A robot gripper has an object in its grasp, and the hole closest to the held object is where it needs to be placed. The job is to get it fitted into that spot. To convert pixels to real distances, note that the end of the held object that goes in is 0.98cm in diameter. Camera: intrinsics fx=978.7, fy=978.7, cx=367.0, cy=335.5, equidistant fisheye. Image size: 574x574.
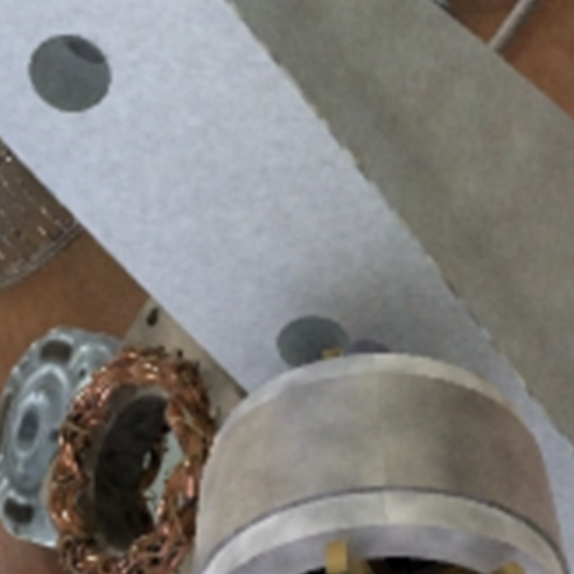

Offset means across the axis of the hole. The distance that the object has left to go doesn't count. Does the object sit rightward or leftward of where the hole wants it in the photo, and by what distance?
Rightward, 9 mm

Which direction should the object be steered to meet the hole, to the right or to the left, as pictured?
It should be steered to the left.

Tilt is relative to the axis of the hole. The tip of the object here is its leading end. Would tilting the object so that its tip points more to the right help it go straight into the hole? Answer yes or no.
yes

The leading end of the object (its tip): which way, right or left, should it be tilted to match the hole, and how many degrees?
Right, 2°

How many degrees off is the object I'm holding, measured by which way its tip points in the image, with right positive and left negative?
-2°

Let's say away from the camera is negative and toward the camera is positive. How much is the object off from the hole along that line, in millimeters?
-2 mm

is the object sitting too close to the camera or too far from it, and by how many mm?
too far from the camera, 2 mm

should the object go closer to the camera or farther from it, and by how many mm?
closer to the camera, 2 mm
